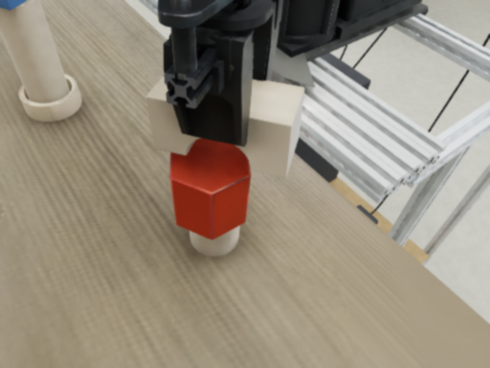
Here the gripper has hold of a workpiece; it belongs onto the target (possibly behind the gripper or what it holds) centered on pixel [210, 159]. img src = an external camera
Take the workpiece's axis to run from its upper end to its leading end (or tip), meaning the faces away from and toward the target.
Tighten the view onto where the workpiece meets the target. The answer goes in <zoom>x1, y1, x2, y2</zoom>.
<zoom>90, 30, 330, 270</zoom>
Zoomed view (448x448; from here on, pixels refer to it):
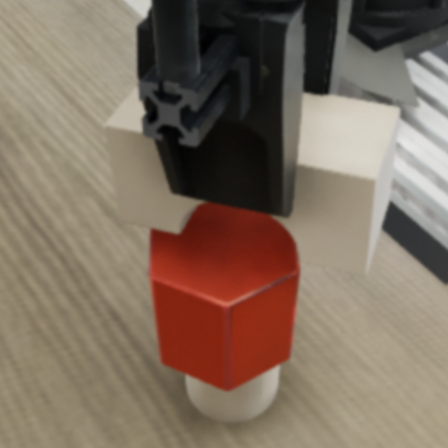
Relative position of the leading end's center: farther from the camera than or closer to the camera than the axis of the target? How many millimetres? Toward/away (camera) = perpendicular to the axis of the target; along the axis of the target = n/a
Farther, 0.7 mm
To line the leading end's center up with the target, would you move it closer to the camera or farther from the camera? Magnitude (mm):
Closer, 0.7 mm
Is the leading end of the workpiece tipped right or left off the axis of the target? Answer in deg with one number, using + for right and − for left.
+1.3
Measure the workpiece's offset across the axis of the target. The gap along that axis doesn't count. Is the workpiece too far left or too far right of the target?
right
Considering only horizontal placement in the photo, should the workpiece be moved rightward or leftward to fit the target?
It should be moved leftward.
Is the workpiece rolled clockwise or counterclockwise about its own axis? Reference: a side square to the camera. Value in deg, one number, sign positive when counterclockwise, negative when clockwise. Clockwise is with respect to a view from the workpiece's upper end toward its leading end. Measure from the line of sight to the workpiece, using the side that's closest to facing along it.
-17.5
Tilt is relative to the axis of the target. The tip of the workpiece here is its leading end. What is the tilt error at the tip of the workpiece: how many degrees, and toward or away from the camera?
5.0° toward the camera
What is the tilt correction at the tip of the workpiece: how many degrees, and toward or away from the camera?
5.0° away from the camera
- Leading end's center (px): (257,212)
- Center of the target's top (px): (224,240)
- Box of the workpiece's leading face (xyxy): [119, 156, 389, 277]
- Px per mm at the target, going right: 3.8
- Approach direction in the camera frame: [-0.06, 0.64, 0.77]
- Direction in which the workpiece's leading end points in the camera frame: [-0.04, 0.70, 0.71]
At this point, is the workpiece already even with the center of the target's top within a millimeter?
No
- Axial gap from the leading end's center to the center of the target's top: 10.2 mm
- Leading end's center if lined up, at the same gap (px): (224,213)
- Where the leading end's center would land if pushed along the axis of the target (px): (256,239)
